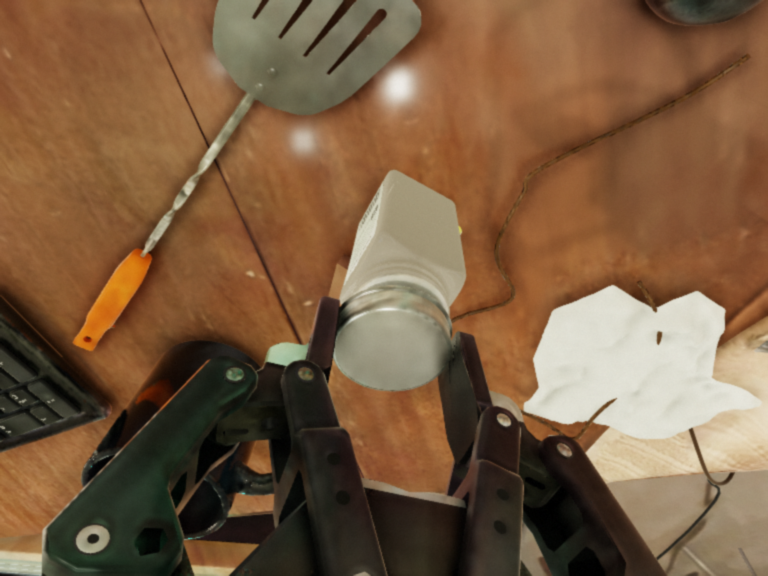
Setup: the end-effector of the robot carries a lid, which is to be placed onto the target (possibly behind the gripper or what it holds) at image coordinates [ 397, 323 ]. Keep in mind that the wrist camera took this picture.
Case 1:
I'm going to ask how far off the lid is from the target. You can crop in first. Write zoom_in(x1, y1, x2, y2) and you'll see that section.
zoom_in(280, 230, 500, 450)
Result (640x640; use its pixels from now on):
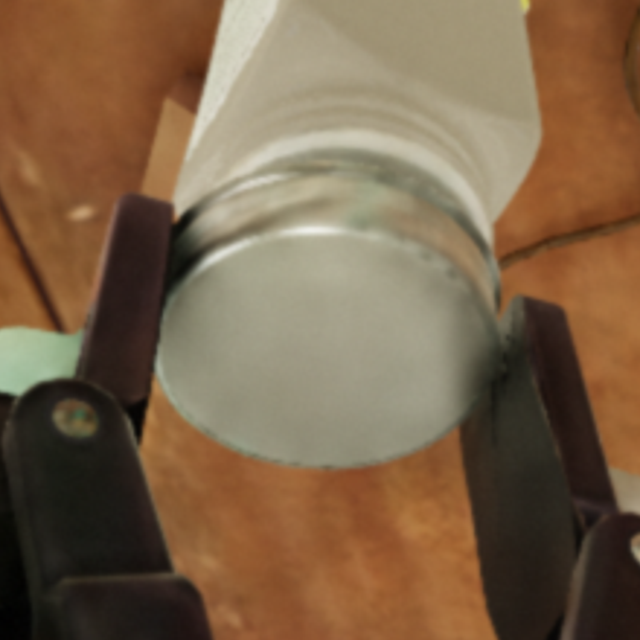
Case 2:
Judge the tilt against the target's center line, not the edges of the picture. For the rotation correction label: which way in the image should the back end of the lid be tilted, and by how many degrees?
Left, 3°
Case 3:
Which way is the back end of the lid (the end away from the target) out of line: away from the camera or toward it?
Away from the camera
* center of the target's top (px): (342,272)
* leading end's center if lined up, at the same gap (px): (340,299)
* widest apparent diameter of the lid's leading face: 349 px
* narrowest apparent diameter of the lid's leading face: 254 px
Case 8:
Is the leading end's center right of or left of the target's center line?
left
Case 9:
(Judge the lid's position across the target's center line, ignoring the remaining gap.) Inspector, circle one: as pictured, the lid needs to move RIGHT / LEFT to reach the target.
Right
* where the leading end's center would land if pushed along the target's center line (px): (328,268)
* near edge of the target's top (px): (355,145)
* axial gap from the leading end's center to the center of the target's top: 6 mm
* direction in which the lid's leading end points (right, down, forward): [0.03, -0.62, 0.79]
